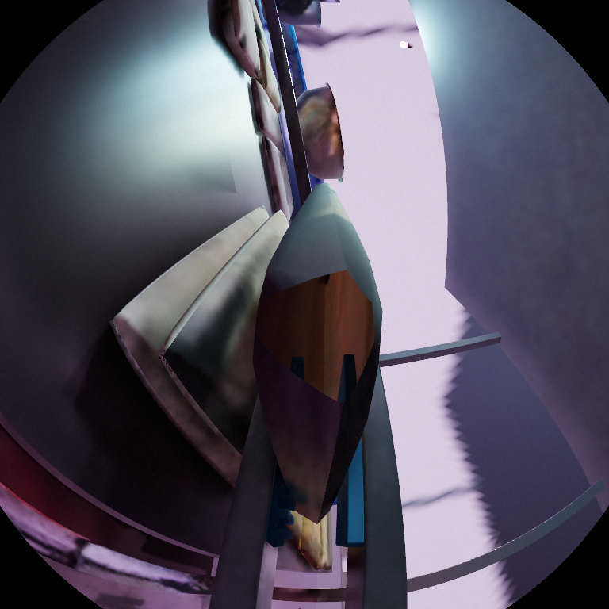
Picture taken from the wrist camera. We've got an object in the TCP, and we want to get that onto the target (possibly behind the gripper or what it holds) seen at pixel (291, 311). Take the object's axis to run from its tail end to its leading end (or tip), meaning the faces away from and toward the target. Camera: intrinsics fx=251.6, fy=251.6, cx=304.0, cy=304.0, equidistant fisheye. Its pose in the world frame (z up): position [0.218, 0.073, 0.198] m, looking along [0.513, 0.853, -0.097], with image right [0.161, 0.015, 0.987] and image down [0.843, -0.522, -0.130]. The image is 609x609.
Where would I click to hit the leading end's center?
(306, 286)
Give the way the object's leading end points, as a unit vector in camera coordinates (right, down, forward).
[-1.00, -0.02, 0.07]
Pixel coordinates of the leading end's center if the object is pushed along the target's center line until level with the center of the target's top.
(282, 289)
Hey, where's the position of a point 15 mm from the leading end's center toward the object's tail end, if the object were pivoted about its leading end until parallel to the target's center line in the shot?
(338, 282)
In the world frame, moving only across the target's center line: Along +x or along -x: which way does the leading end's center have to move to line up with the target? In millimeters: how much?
+x, 19 mm
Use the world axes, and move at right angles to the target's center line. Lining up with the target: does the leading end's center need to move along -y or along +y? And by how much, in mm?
+y, 11 mm
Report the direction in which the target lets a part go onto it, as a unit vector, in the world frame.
[0.00, 0.00, -1.00]
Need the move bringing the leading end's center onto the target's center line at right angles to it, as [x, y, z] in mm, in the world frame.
[19.5, 10.9, 0.0]
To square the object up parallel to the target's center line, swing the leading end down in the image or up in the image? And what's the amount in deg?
Down, 9°
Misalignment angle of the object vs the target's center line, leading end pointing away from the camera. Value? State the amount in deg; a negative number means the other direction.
-1
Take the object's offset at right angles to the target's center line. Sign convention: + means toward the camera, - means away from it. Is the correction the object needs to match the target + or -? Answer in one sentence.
The correction is -.
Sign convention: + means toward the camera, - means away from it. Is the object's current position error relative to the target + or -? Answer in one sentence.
The error is +.
